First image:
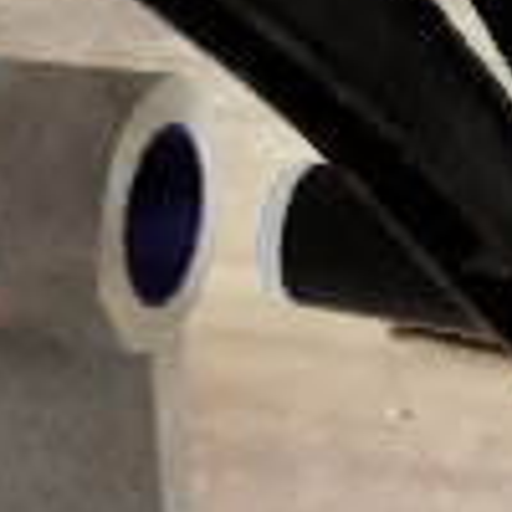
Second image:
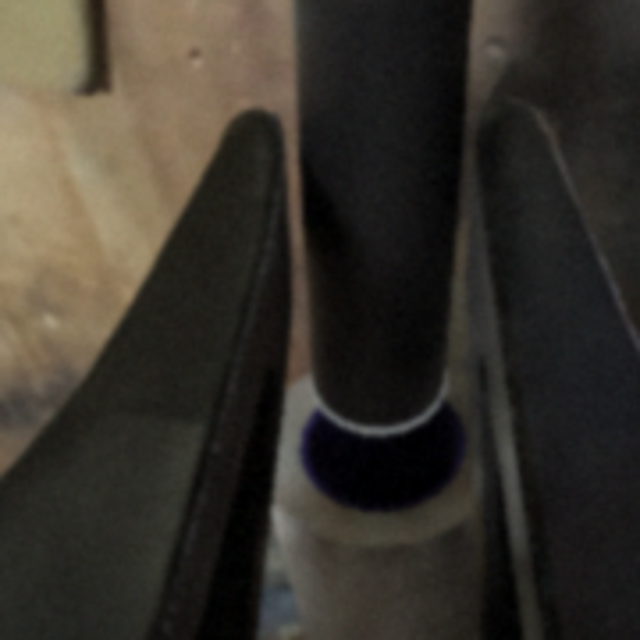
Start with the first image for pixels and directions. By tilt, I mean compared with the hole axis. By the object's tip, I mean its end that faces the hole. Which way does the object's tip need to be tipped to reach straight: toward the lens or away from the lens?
Toward the lens, by 5°.
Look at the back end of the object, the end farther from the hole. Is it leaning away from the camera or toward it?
Toward it
